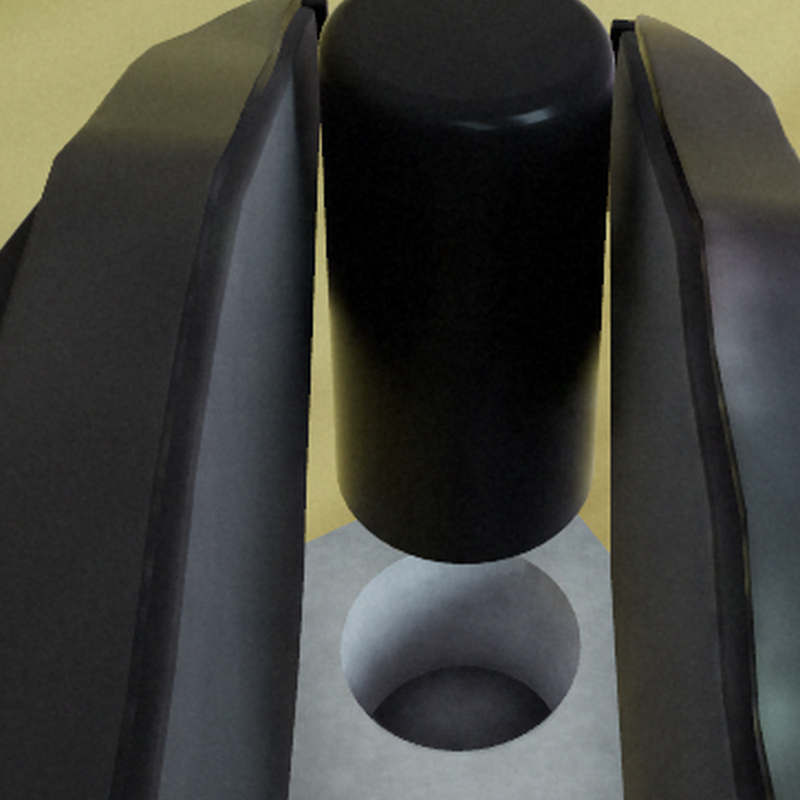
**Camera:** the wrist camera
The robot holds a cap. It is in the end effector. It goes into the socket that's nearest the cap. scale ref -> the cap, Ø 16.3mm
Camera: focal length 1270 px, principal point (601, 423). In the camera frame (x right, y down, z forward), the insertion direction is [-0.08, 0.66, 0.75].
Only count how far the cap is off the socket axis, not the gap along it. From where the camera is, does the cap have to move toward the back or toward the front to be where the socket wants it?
front

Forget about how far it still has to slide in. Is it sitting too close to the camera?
No

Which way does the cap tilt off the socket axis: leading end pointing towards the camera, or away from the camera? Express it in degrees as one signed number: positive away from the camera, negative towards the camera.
-1.3

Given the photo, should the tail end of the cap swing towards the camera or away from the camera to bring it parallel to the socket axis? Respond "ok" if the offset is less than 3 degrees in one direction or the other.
ok

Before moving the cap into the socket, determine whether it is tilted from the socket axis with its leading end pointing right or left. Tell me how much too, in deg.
0.0 degrees

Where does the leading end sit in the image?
(466, 463)

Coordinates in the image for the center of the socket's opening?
(462, 641)

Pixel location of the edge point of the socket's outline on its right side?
(580, 639)

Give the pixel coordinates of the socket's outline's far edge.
(462, 544)

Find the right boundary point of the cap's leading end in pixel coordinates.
(594, 462)

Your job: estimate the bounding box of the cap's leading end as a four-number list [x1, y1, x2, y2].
[335, 372, 593, 566]

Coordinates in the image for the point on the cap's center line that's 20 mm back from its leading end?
(467, 212)

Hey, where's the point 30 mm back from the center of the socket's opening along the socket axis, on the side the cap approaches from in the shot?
(461, 356)

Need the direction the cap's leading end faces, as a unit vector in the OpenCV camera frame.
[-0.08, 0.67, 0.73]

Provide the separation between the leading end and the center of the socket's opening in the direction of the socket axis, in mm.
18.3

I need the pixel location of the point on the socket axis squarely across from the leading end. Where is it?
(461, 486)

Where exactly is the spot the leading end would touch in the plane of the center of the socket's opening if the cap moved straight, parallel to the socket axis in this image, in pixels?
(466, 619)

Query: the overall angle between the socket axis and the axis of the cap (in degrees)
1.3
